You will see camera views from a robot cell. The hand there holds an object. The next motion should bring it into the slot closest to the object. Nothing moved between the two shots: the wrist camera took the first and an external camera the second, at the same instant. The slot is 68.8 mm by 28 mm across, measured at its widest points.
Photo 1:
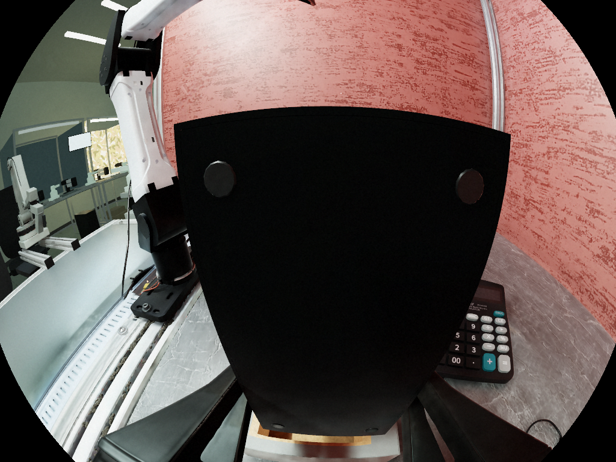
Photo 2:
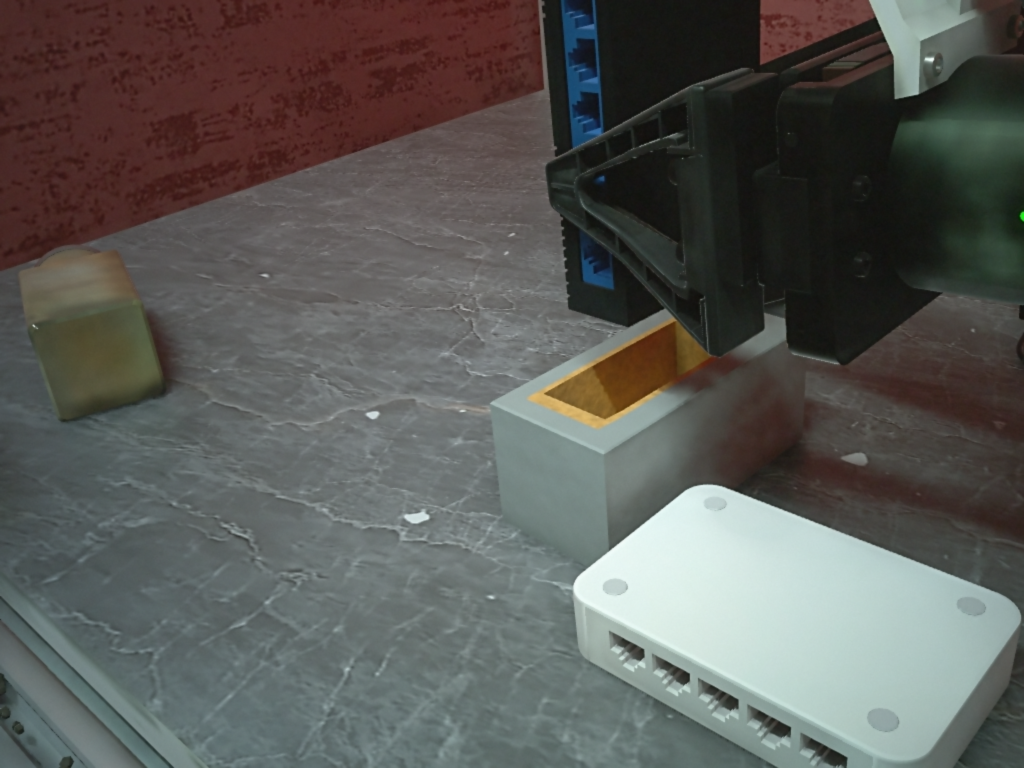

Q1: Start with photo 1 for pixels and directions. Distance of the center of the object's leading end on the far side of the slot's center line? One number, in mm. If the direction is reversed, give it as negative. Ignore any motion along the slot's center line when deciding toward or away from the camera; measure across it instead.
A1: -3.6
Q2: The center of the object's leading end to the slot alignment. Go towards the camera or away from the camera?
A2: away
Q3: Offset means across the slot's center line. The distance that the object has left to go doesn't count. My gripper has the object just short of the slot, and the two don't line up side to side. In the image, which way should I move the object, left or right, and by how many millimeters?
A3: Left, 8.5 mm
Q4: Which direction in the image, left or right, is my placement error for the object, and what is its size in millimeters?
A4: Right, 8.5 mm
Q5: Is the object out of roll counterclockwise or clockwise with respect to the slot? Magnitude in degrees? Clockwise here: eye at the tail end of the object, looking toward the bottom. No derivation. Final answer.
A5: 0 degrees
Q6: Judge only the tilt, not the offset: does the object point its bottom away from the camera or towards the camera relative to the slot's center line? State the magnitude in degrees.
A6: towards, 1 degree
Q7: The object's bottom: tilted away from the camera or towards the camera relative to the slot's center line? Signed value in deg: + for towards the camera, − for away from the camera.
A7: +1
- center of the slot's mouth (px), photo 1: (311, 423)
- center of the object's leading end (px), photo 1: (325, 416)
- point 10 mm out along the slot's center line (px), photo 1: (311, 419)
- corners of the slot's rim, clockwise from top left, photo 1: (265, 401), (361, 407), (362, 442), (257, 434)
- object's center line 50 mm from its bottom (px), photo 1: (330, 375)
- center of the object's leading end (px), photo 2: (666, 282)
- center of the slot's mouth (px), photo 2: (643, 366)
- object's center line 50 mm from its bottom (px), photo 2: (660, 130)
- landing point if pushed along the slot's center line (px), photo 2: (667, 359)
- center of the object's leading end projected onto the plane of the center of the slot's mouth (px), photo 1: (323, 428)
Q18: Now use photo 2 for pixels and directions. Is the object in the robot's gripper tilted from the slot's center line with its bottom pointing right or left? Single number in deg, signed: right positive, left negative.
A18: +1
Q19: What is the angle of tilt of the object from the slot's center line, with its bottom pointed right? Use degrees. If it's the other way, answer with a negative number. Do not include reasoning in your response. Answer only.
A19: +1
